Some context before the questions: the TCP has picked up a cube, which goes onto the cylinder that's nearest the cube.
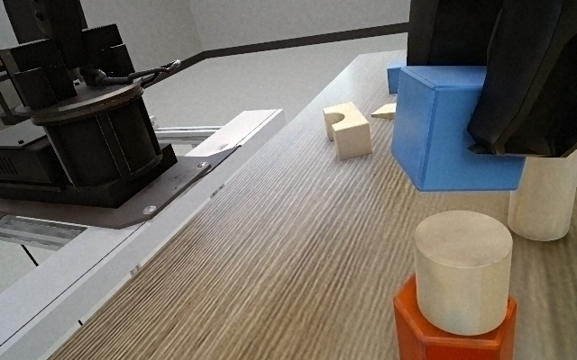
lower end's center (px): (447, 170)
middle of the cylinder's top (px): (460, 235)
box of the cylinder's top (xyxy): [413, 209, 513, 266]
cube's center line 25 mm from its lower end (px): (462, 88)
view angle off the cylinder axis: 52°
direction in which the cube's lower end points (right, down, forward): [0.00, 0.90, 0.43]
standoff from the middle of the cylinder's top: 21.2 mm
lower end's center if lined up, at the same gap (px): (460, 177)
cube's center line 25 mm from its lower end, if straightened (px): (445, 91)
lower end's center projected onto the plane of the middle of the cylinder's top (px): (448, 226)

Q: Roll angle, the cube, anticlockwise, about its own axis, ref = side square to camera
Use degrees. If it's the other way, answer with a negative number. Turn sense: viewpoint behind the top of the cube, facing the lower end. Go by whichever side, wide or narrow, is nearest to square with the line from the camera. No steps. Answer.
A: +25

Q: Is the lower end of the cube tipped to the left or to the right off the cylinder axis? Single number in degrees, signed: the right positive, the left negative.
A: -10

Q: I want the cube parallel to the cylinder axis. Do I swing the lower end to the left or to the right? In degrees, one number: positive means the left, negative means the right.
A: -10

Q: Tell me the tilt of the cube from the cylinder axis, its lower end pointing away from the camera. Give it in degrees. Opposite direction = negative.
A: -7

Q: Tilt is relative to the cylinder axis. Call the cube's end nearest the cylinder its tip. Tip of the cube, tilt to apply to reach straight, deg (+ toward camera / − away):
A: -7°

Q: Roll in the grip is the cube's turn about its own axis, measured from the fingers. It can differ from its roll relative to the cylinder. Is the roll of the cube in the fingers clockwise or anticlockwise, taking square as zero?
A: clockwise

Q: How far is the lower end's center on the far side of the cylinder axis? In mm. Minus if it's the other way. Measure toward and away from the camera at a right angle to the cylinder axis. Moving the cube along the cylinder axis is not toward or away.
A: +4.5
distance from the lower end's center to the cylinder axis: 5.7 mm
